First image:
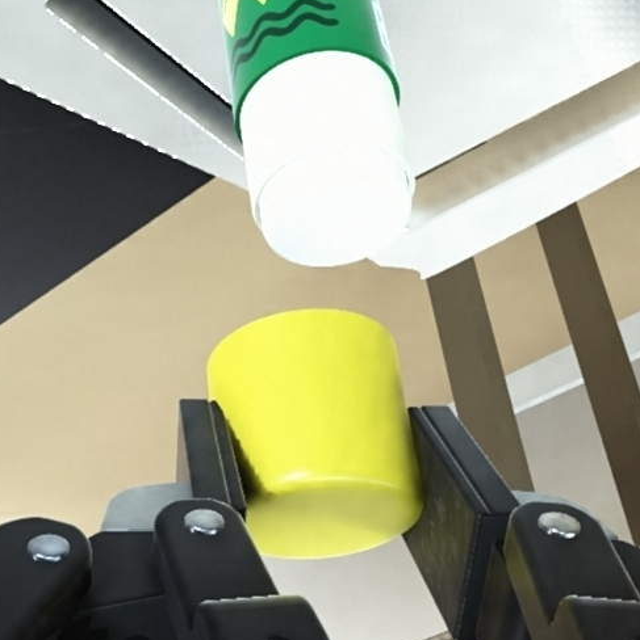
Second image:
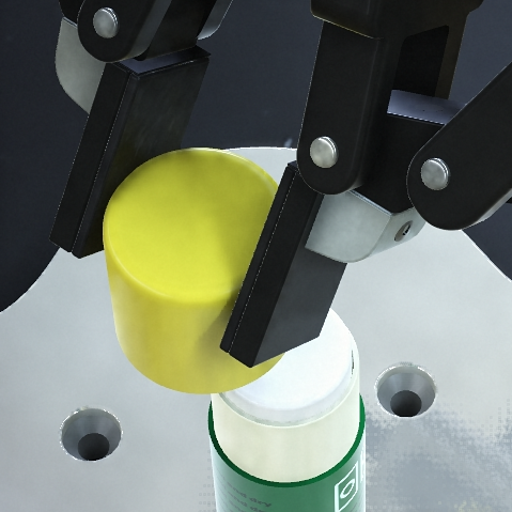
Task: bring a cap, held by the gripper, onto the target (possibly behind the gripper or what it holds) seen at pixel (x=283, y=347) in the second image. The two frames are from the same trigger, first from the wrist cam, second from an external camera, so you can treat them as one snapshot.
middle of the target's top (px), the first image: [337, 223]
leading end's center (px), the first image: [300, 362]
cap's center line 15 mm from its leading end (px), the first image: [311, 441]
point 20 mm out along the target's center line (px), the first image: [355, 322]
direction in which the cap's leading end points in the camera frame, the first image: [-0.04, -0.87, 0.50]
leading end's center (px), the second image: [206, 316]
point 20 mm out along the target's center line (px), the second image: [279, 288]
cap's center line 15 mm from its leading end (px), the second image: [201, 268]
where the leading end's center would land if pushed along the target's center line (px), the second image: [211, 374]
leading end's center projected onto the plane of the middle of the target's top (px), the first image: [286, 268]
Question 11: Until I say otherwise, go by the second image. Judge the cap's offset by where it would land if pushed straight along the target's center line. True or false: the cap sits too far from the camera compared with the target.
False
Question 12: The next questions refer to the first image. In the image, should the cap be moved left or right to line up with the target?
Right
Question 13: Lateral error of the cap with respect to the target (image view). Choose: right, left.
Left
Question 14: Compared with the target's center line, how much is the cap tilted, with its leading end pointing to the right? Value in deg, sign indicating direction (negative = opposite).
0
